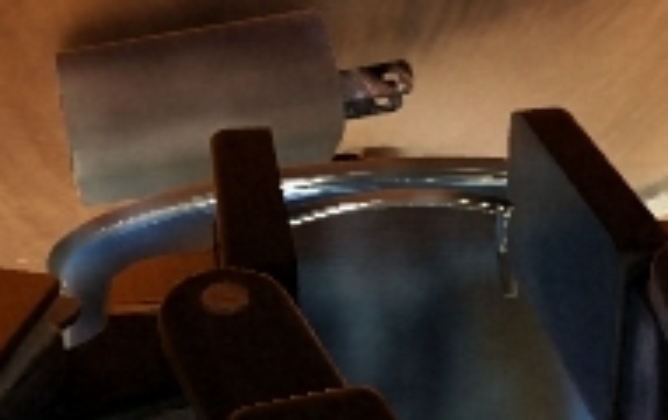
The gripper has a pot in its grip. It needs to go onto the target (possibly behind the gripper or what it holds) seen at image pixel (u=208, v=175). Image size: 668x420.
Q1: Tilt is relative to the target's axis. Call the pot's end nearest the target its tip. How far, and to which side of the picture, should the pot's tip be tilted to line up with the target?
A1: 5° to the left
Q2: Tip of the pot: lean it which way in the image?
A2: Left
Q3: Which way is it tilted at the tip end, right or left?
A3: right
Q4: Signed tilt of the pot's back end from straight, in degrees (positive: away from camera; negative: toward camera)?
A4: -6°
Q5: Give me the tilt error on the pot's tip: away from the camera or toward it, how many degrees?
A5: Away from the camera, 6°
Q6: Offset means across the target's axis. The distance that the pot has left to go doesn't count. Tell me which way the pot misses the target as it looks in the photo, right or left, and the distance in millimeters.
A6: Right, 18.8 millimeters
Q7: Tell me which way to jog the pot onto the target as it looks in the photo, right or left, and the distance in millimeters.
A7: Left, 18.8 millimeters
